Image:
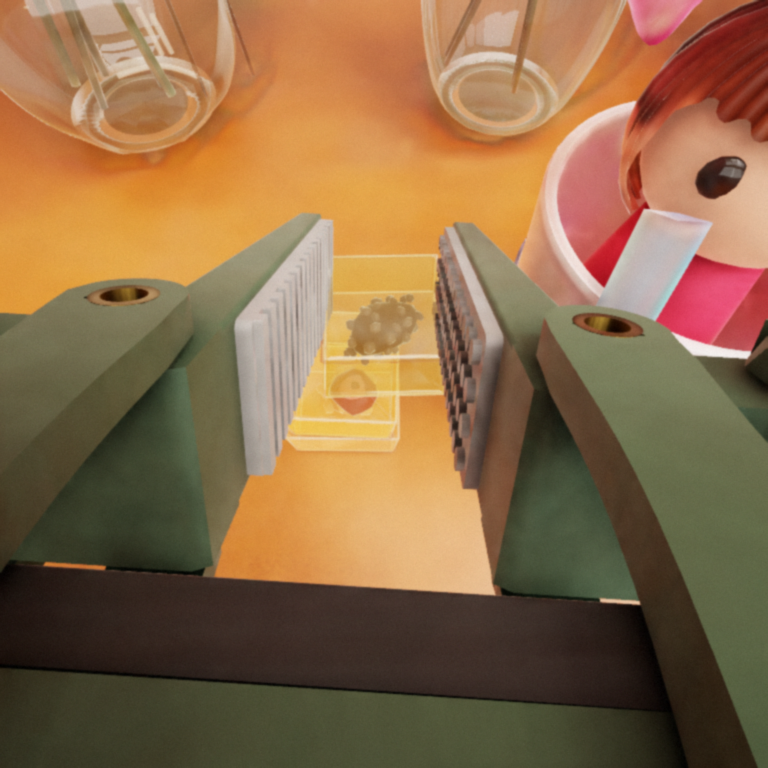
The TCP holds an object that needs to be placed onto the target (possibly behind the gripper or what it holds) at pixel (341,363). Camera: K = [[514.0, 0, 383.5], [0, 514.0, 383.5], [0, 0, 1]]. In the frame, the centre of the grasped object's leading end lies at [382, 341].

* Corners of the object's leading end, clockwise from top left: [324, 293], [435, 291], [446, 395], [323, 399]
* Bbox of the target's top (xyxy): [276, 308, 401, 424]
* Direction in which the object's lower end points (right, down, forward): [-0.02, 0.48, 0.88]
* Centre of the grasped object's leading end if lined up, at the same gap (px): [340, 355]
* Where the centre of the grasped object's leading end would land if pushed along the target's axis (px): [382, 350]

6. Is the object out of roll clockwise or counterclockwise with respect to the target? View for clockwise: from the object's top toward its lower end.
Counterclockwise

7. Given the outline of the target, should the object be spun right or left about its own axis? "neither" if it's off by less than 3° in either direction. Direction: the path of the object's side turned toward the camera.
Left

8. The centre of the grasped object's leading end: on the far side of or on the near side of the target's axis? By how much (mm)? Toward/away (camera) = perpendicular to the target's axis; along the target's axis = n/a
Far side, 3.3 mm

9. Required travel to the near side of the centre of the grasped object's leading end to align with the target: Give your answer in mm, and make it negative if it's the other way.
3.3

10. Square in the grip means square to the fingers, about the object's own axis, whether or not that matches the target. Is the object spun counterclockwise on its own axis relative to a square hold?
Yes

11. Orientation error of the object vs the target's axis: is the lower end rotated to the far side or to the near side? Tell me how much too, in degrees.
Near side, 4°

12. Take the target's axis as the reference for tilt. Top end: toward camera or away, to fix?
toward

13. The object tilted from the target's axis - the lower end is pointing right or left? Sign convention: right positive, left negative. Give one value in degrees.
0
